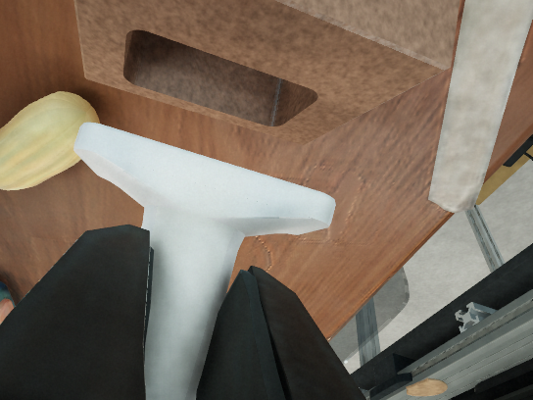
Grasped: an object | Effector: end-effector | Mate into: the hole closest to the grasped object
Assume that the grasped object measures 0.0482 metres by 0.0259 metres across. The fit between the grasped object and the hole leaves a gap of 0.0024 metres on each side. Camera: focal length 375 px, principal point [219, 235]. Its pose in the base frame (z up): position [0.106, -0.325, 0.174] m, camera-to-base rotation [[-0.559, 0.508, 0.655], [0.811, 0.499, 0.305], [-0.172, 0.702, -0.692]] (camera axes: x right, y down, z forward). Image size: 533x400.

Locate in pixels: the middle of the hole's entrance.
[216, 87]
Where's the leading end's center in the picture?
[208, 174]
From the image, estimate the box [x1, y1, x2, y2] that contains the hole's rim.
[122, 24, 325, 129]
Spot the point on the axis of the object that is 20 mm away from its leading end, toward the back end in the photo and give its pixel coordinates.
[181, 269]
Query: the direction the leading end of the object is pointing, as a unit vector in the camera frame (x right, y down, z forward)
[0.27, -0.96, 0.10]
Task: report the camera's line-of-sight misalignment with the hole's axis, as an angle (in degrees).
63.8
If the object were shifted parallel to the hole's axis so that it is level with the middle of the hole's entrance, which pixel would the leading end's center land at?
[237, 26]
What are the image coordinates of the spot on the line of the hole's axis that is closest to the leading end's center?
[195, 197]
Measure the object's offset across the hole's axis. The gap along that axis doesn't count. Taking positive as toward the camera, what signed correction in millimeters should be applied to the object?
-28.7 mm
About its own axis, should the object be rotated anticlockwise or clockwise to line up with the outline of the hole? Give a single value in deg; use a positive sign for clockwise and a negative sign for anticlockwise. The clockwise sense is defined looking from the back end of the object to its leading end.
10.9
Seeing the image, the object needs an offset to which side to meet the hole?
The left
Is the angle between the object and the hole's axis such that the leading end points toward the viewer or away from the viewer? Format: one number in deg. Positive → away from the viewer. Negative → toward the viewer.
0.2
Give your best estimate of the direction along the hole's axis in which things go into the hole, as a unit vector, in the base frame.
[-0.54, -0.31, -0.78]
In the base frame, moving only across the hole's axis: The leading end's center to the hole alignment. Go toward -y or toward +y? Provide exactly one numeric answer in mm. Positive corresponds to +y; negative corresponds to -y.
5.8
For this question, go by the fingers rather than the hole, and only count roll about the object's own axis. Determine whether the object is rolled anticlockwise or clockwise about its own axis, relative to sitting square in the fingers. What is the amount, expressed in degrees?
12.0° anticlockwise
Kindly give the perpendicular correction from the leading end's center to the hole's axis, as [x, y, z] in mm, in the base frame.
[22.0, 5.8, -17.6]
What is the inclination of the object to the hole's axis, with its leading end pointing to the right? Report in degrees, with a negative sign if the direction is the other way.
5.2
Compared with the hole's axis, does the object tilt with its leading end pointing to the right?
yes
